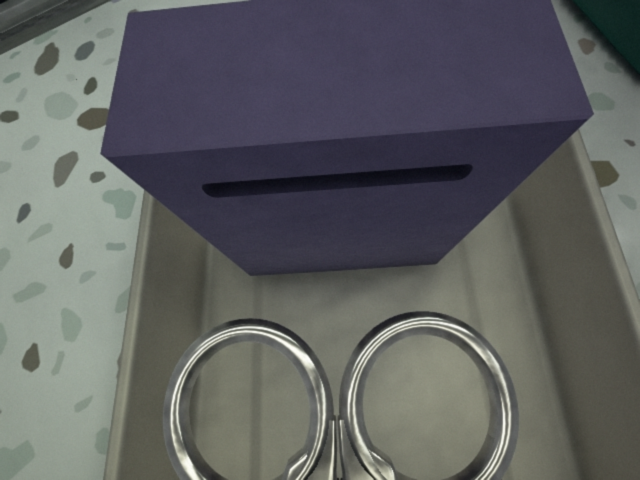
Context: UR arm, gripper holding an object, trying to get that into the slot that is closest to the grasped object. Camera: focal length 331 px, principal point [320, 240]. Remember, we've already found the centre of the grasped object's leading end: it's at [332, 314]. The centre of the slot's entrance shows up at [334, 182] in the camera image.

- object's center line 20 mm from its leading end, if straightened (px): [340, 454]
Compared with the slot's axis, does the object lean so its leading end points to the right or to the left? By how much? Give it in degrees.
right, 1°
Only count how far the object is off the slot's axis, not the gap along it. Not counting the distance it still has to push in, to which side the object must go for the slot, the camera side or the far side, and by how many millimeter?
To the far side, 8 mm.
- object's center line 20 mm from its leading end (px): [338, 449]
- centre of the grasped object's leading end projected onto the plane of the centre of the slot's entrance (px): [323, 162]
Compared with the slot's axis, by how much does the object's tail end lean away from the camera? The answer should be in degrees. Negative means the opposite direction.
6
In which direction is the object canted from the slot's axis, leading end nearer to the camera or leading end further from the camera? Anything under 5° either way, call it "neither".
nearer
